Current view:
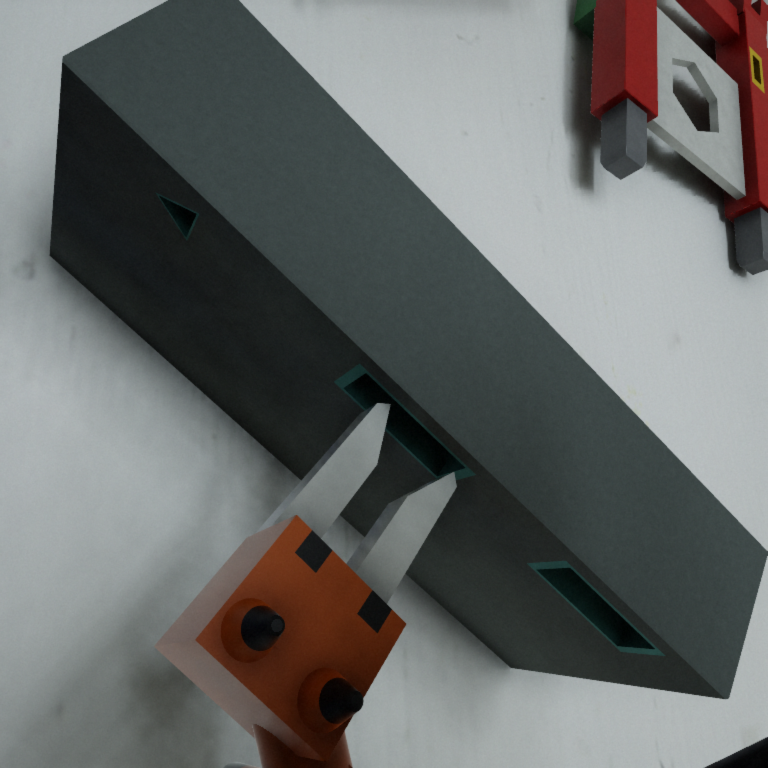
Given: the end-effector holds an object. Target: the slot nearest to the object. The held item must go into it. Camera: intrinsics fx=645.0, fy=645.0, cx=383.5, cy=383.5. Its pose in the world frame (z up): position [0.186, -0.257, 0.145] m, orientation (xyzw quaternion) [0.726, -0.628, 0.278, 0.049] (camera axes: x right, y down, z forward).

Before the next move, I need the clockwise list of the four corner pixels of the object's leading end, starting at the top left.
(367, 408), (385, 397), (459, 477), (439, 485)

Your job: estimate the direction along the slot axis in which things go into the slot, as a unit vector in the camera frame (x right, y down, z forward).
[0.53, -0.68, 0.51]

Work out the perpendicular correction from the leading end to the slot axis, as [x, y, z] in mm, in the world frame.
[1.6, 2.6, -0.5]

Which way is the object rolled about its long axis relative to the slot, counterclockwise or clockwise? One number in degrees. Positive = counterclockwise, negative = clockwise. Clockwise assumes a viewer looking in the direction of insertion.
-0.5

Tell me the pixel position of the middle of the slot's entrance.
(403, 427)

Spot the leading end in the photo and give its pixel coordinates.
(413, 442)

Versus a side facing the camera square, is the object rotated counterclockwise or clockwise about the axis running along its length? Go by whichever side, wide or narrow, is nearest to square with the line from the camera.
Clockwise

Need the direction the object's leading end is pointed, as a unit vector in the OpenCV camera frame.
[0.50, -0.59, 0.63]

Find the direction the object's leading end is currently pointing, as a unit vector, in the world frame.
[0.80, -0.58, -0.13]

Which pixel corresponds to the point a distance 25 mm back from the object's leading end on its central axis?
(338, 545)

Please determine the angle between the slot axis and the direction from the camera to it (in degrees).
61.1

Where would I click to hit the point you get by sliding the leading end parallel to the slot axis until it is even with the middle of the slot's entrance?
(416, 437)

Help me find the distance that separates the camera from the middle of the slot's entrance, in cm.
11.9 cm

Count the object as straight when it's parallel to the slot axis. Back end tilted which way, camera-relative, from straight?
Toward the camera.

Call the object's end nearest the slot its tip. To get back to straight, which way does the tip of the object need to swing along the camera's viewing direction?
Toward the camera
